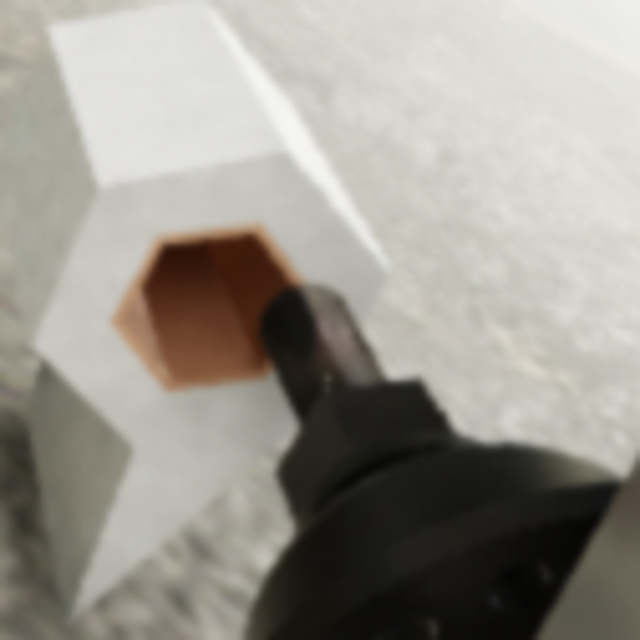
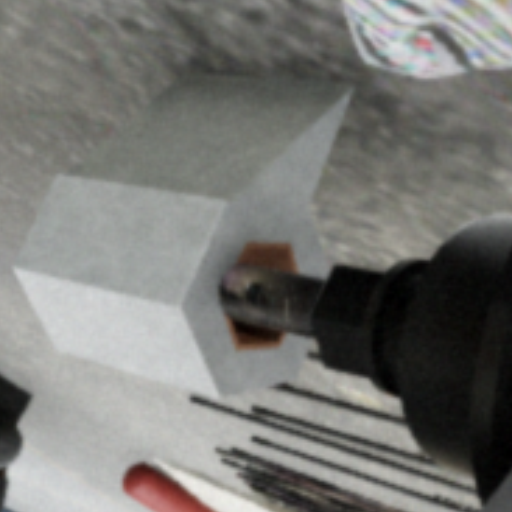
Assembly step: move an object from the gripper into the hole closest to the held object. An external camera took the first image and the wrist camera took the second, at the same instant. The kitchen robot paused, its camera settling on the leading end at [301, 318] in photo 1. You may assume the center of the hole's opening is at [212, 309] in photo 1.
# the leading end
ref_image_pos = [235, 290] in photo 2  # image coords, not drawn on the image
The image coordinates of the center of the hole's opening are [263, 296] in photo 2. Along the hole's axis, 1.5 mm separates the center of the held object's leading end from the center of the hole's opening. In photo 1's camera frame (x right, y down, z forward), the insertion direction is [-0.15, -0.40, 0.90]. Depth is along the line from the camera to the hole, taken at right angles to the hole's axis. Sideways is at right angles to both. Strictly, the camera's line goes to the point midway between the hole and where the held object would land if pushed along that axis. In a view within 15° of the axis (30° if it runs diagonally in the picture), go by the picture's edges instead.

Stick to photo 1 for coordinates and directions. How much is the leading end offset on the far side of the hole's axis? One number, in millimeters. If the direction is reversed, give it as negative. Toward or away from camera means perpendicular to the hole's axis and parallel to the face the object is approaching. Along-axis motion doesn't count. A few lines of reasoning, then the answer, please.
Photo 1: leading end at [301, 318], hole at [212, 309]
Photo 2: leading end at [235, 290], hole at [263, 296]
Let g be the gap along the axis, d the offset away from photo 1's camera, and s the offset to the right in photo 1
s ≈ 6.3 mm
In photo 1 it looks 3.3 mm out along the axis: 0.53 g + 0.85 d - 0.04 s = 3.3
In photo 2 it looks -3.8 mm out along the axis: 0.73 g - 0.32 d - 0.6 s = -3.8
Solving: g = 1.4 mm, d = 3.3 mm
=> 3.3
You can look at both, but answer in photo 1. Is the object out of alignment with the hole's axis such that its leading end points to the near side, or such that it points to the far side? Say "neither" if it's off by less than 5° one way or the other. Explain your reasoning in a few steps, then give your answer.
If it were straight, the object would be seen about 33° from end-on
It's seen about 34° from end-on
Its back end leans 34 - 33 = 1° to the far side, so its leading end points to the near side
=> neither
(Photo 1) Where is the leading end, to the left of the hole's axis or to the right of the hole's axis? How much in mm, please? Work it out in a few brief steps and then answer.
Leading end at [301, 318], hole at [212, 309]
Gap along the axis ≈ 1.5 mm
Pushed straight in, it lands at [296, 309]
Its miss has a component of 76.7 px right
Scale that way ≈ 12.1 px/mm
Offset = 76.7 / 12.1 = 6.3 mm
=> Right, 6.3 mm
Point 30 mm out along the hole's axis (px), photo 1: [302, 532]
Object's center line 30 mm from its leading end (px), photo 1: [416, 545]
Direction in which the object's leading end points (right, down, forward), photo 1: [-0.17, -0.40, 0.90]
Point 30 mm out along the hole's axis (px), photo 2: [441, 335]
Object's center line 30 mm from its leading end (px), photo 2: [415, 329]
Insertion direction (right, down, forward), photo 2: [-0.78, -0.18, 0.60]
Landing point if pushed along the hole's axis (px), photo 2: [227, 289]
